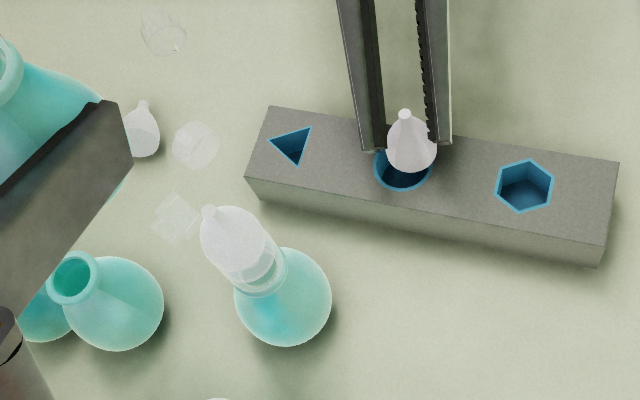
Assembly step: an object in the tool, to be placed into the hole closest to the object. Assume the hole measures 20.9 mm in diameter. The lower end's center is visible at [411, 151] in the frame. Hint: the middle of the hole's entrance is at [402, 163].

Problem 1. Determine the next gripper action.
Swing the object's rear end 3.9 degrees to the near side, pivoting on its lower end. Move the object 4.6 mm left and 3.1 mm to the near side. Then guide it straight in.
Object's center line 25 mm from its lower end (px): [404, 115]
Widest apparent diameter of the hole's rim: 54 px
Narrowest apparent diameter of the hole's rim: 47 px
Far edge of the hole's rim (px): [397, 141]
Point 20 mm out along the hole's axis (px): [396, 139]
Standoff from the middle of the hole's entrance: 2.8 mm
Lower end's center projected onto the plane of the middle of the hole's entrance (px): [412, 154]
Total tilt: 3.9 degrees
